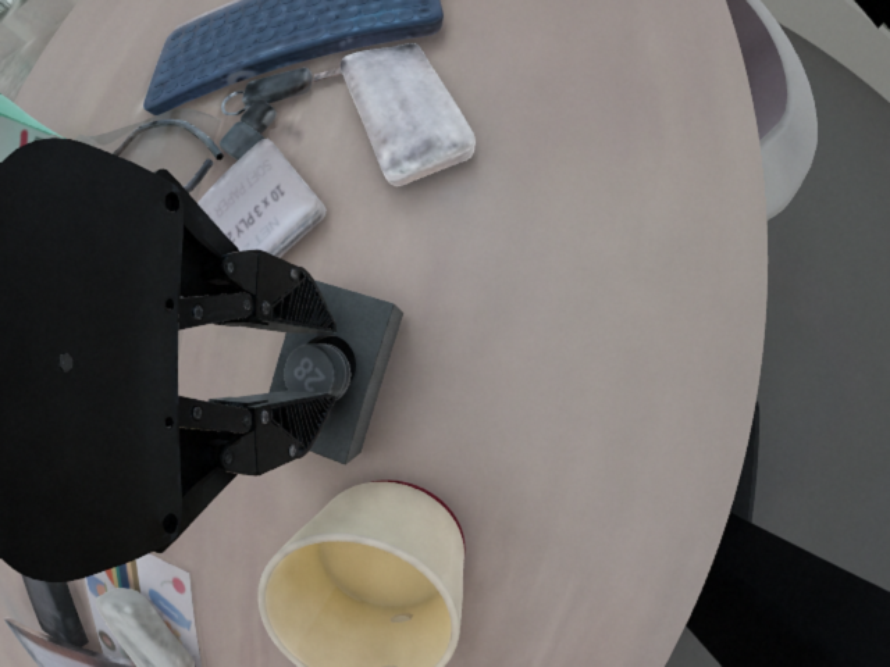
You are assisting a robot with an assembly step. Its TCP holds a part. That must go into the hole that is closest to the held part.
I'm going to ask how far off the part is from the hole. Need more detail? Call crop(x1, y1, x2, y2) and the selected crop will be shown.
crop(260, 280, 400, 420)
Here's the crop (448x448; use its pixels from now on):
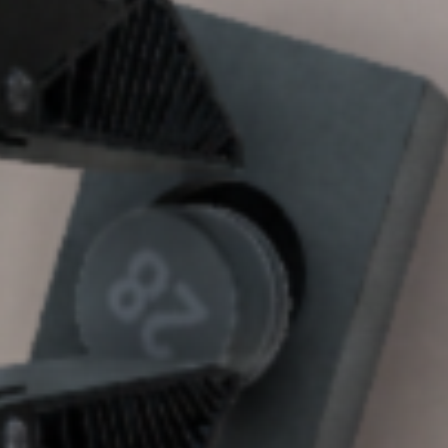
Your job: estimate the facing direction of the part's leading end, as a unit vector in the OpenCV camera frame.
[0.20, 0.06, 0.98]
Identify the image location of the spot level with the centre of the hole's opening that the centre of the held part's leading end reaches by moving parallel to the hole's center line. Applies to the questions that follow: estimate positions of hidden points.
[213, 300]
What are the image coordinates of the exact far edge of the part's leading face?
[126, 298]
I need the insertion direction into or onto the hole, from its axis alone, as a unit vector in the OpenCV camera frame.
[0.04, 0.09, 0.99]
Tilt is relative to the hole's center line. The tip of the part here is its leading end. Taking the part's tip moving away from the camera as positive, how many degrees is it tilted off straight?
-9.0°
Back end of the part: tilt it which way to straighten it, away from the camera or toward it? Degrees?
Toward the camera, 9.0°
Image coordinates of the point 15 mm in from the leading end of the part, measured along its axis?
[159, 303]
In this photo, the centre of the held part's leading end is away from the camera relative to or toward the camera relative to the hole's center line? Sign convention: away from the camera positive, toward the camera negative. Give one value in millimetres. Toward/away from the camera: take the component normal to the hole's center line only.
0
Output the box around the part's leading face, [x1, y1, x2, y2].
[127, 206, 290, 394]
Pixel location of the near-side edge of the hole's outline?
[306, 275]
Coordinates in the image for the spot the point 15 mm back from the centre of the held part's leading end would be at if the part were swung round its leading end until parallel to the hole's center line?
[173, 301]
